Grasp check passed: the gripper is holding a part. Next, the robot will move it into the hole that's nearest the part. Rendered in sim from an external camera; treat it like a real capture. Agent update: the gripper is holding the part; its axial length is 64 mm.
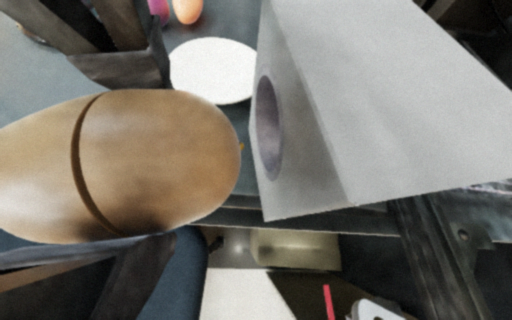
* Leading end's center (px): (244, 145)
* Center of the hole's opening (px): (264, 126)
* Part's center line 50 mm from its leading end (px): (92, 172)
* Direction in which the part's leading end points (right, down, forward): [0.98, -0.19, 0.09]
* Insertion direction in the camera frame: [0.98, -0.11, 0.16]
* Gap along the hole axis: 13.5 mm
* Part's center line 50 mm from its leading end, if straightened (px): (79, 160)
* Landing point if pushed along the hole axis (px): (280, 142)
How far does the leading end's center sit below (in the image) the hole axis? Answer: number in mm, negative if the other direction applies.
7.3
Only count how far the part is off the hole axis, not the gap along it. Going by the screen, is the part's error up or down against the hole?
The error is down on the screen.
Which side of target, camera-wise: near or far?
Near.
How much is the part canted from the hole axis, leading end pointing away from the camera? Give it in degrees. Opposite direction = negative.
-3
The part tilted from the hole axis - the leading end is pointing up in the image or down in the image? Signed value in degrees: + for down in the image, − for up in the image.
-5
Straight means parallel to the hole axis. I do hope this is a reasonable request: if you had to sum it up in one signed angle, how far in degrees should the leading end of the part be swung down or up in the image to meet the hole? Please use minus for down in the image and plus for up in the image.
-5°
